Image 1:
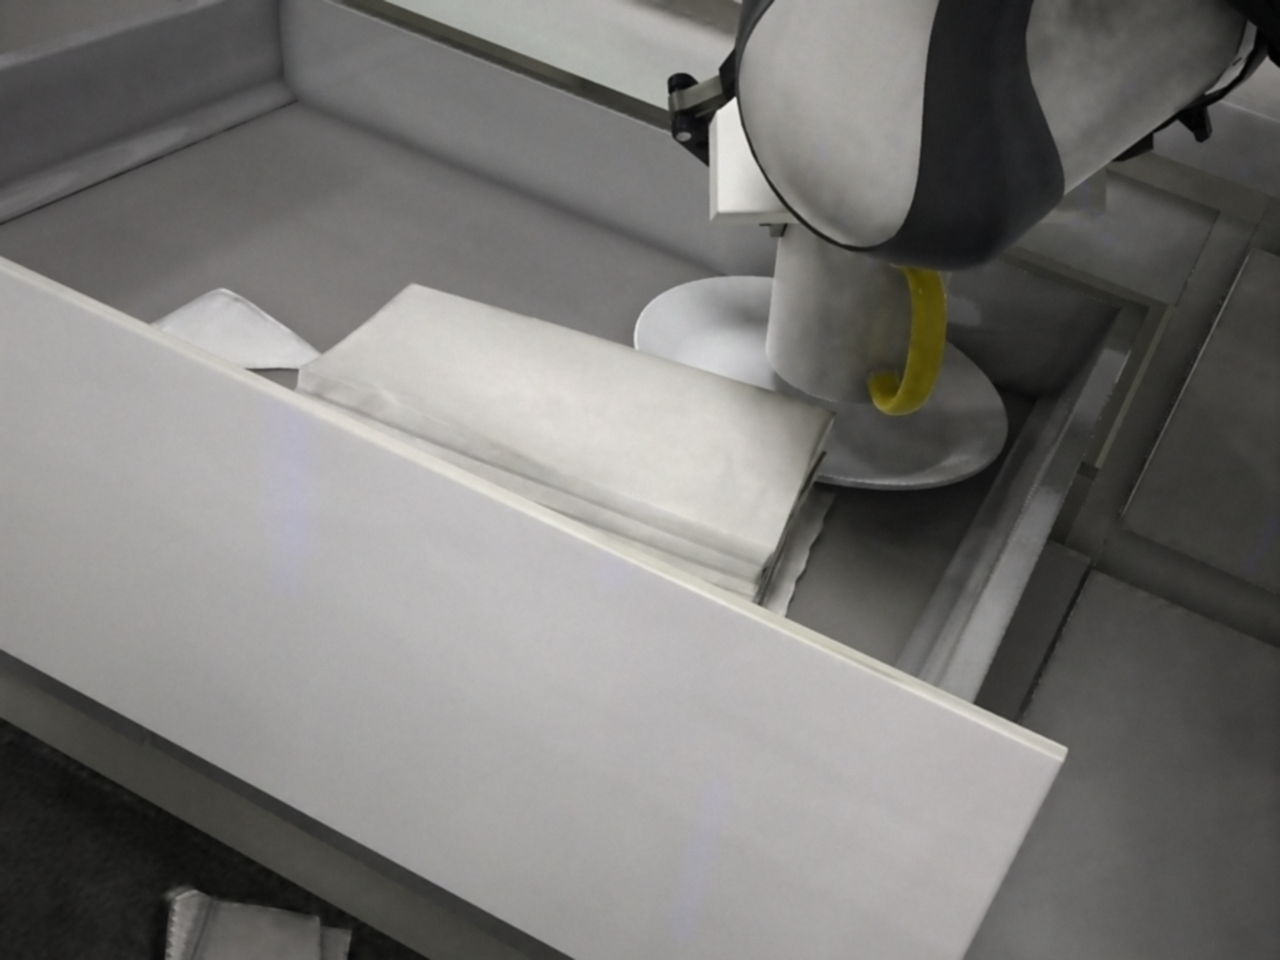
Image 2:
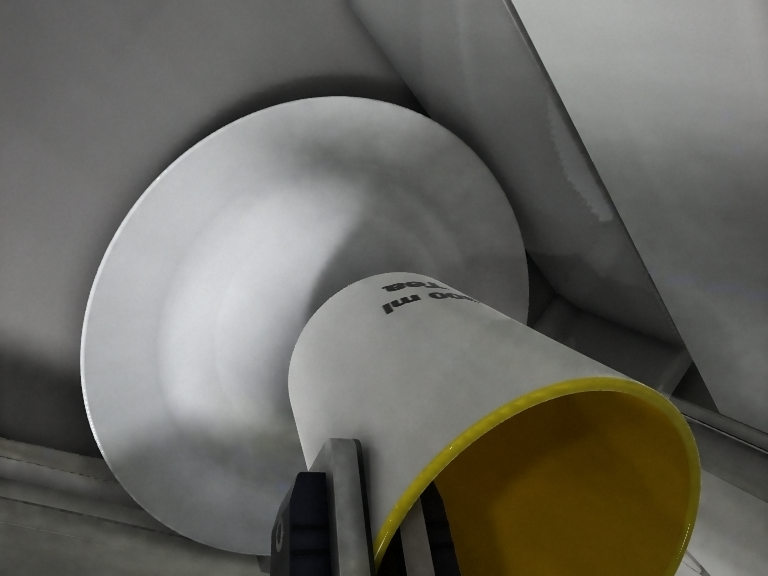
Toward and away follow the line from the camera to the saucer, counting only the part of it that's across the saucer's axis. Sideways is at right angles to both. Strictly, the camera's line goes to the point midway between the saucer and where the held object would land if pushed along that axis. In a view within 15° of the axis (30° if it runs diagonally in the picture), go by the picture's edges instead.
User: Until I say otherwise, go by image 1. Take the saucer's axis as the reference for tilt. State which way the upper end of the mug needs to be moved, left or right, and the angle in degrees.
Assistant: Right, 7 degrees
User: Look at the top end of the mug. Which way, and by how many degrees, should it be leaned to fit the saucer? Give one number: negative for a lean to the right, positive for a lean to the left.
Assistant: -7°
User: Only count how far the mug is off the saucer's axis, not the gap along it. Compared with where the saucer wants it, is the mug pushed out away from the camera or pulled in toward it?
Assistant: Pulled in
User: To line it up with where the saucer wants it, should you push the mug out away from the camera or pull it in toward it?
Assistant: Push out
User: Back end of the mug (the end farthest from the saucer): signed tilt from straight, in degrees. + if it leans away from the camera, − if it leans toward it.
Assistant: -6°
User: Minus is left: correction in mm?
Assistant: -9 mm
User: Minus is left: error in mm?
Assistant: 9 mm
